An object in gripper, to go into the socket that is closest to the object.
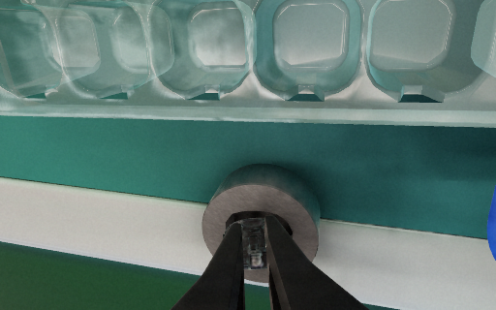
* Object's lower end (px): (254,243)
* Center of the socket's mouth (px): (258,236)
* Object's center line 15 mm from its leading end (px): (256,266)
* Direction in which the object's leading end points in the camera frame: [-0.02, -0.25, 0.97]
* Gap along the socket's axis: 4.1 mm
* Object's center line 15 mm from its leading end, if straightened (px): (246,271)
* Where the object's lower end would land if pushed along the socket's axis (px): (256,237)

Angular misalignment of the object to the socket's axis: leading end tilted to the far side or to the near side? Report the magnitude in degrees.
Far side, 12°

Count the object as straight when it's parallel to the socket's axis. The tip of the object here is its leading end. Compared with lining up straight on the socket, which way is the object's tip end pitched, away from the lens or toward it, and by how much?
Away from the lens, 12°

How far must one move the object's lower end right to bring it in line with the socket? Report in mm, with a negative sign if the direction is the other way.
0.3

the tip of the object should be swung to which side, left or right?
right

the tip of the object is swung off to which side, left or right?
left

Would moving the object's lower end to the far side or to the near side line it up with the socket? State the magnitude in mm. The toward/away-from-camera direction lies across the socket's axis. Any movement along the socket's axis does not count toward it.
Near side, 0.3 mm
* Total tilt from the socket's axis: 16°
